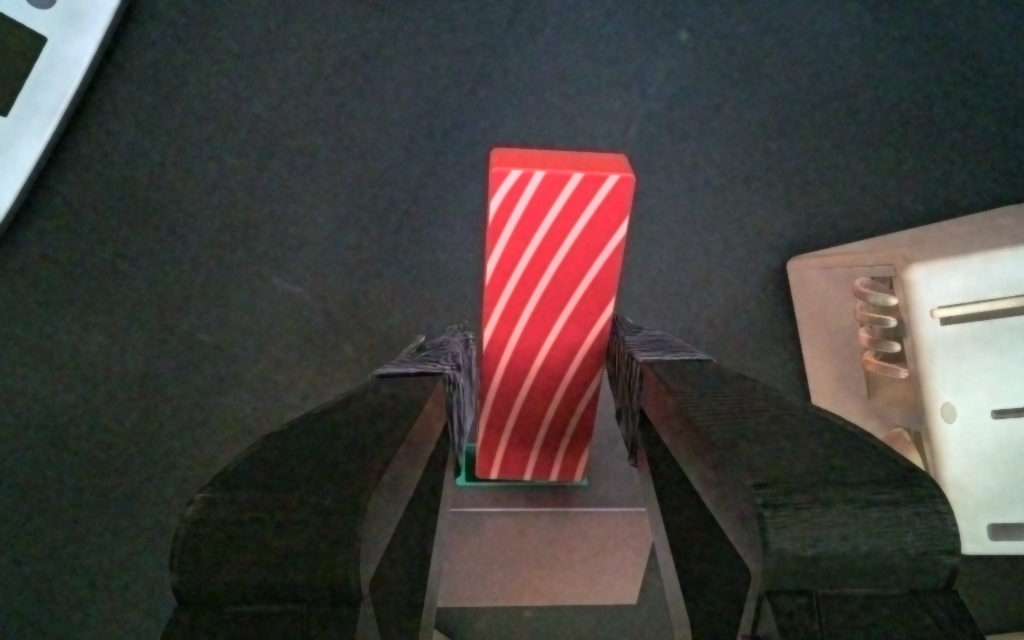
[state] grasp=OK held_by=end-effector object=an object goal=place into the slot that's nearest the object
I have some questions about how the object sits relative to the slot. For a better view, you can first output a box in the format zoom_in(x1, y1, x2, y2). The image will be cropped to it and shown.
zoom_in(220, 10, 850, 640)
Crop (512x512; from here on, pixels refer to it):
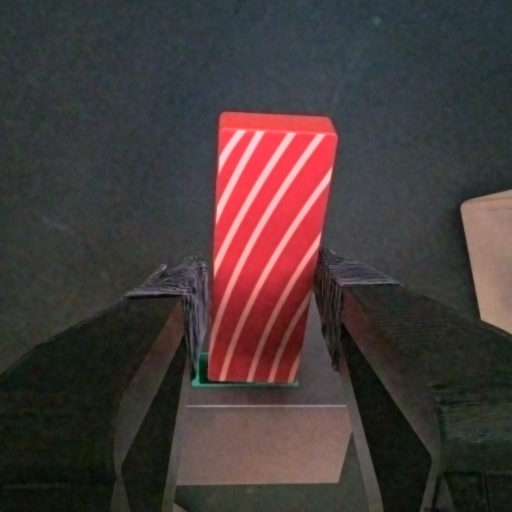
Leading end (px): (251, 370)
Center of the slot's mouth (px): (244, 368)
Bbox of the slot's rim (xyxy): [199, 354, 291, 383]
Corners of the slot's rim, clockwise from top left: (199, 354), (286, 354), (291, 383), (199, 383)
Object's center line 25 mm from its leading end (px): (258, 302)
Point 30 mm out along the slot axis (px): (252, 289)
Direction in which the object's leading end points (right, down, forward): [-0.06, 0.83, 0.56]
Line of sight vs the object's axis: 45 deg
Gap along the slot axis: 5.0 mm
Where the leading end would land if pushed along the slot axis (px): (250, 382)
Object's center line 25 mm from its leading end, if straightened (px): (258, 302)
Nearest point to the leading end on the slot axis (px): (245, 356)
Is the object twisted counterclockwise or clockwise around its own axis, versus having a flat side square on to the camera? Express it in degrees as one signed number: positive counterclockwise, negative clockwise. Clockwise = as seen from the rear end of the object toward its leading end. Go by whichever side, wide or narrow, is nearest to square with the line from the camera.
7
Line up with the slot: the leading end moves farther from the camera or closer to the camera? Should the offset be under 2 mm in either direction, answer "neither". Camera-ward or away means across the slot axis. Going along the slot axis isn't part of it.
Farther
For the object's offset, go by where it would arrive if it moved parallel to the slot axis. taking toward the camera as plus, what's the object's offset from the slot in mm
+5.2 mm
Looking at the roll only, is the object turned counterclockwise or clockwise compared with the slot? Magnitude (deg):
2 deg clockwise
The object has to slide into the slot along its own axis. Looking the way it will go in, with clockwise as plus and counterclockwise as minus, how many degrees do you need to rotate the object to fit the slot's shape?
-2°
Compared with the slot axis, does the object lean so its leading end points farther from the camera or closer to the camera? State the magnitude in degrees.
0 deg
